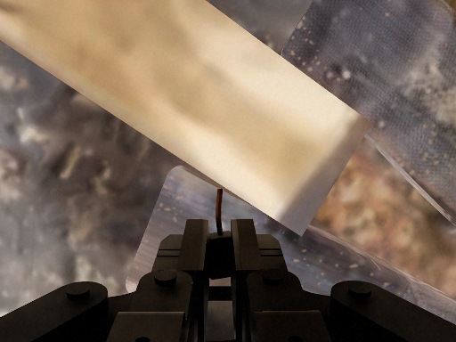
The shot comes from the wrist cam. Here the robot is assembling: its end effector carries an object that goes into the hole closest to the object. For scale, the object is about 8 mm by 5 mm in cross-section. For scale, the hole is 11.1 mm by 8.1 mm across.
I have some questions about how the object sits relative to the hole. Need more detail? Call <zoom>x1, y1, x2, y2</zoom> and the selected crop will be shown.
<zoom>160, 200, 290, 330</zoom>
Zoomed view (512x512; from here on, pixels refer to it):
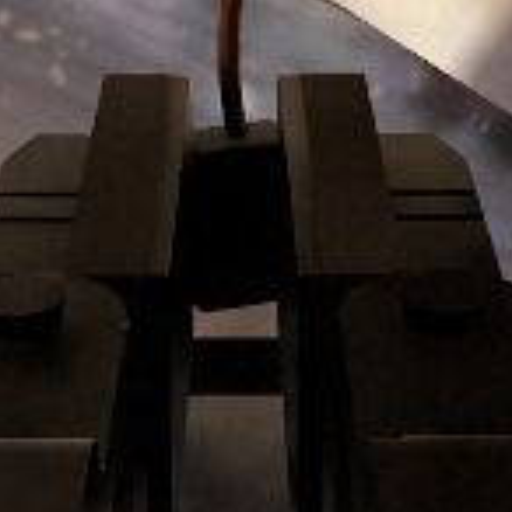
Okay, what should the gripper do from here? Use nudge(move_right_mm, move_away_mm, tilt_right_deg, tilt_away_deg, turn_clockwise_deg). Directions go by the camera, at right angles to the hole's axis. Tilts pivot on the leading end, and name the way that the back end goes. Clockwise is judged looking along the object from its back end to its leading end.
nudge(-1.1, 0.0, -1, -5, 19)
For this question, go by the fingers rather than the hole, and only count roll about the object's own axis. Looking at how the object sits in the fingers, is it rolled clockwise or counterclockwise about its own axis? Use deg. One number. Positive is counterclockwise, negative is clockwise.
18
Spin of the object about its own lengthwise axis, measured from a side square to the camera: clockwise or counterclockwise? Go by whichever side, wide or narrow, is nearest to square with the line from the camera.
Counterclockwise
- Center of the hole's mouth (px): (224, 365)
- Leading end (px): (237, 294)
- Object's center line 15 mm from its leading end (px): (237, 122)
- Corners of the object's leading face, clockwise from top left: (181, 288), (274, 273), (294, 300), (199, 316)
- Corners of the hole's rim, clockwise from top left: (159, 337), (292, 337), (293, 395), (154, 395)
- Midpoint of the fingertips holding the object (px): (235, 226)
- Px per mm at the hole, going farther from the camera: 7.1
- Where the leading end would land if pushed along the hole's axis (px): (238, 365)
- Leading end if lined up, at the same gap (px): (223, 294)
